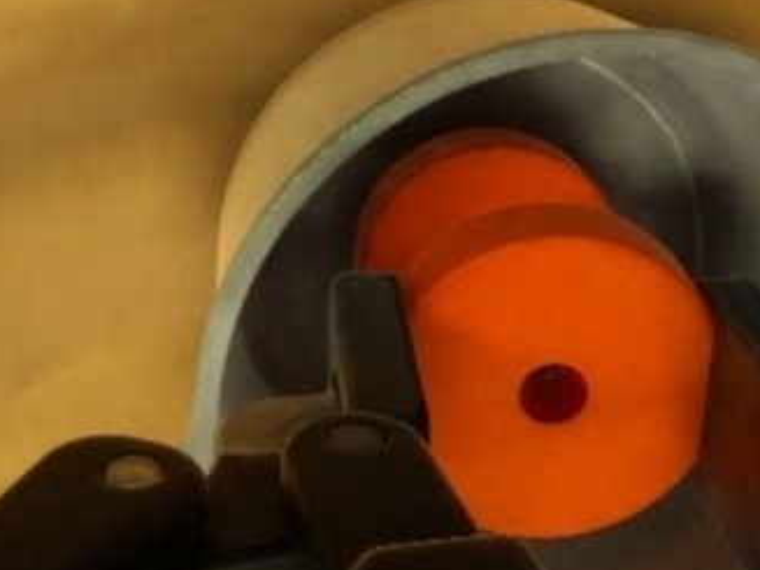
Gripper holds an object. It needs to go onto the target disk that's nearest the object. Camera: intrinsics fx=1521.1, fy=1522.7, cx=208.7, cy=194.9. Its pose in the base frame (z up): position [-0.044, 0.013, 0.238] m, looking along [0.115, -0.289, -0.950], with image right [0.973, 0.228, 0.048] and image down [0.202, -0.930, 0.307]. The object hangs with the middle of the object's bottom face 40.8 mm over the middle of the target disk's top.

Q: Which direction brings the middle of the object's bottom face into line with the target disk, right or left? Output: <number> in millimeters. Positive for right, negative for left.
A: 5
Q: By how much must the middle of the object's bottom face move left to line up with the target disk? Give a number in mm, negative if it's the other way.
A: -5
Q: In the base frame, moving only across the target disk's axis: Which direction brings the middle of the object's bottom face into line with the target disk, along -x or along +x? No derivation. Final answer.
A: +x
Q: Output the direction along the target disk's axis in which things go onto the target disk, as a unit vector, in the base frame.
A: [0.00, 0.00, -1.00]
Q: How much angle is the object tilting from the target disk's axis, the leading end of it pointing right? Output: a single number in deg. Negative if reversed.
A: 3.9
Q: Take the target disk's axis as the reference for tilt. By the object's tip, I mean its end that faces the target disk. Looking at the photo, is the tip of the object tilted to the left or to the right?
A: To the right.
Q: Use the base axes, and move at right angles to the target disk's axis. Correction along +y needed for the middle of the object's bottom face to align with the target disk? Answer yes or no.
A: No
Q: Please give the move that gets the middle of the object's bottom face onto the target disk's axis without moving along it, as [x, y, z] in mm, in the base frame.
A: [6.2, -4.9, 0.0]
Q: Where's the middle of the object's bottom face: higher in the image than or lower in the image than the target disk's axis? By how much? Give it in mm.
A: 6 mm higher
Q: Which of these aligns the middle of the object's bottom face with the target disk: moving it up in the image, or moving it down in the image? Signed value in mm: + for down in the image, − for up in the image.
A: 6
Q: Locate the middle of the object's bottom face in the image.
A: (535, 350)
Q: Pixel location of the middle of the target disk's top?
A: (493, 272)
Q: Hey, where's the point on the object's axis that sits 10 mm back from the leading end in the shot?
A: (552, 394)
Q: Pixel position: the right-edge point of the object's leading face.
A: (700, 352)
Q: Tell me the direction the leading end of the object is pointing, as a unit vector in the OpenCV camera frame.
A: [0.02, -0.37, 0.93]
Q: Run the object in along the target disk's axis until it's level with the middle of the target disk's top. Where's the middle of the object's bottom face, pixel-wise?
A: (460, 231)
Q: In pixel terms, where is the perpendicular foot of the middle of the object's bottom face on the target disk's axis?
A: (574, 399)
